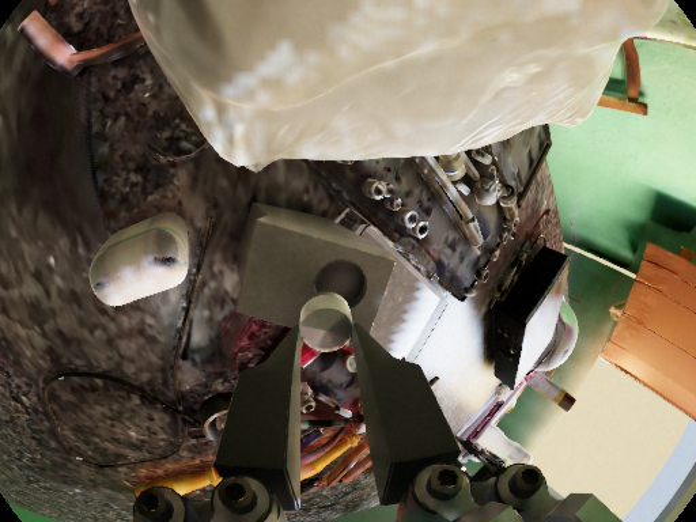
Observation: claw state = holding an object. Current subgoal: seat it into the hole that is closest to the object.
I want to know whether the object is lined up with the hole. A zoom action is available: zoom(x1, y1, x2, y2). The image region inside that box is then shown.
zoom(250, 230, 400, 380)
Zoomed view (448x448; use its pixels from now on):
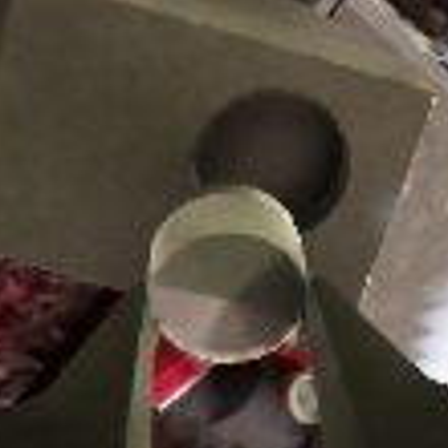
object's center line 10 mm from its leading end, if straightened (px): (226,283)
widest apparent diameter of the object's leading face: 146 px
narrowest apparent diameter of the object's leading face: 126 px
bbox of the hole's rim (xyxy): [191, 90, 350, 239]
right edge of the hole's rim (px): (351,158)
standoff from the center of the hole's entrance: 18.5 mm
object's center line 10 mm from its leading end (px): (228,289)
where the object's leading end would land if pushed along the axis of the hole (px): (224,197)
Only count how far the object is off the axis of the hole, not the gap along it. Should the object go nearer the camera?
Yes
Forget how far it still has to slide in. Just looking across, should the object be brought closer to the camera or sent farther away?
closer
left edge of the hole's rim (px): (191,174)
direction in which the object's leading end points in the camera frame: [-0.10, -0.30, 0.95]
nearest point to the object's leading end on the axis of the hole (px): (280,213)
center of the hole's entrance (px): (271,167)
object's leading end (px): (225,248)
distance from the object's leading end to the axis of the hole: 8.2 mm
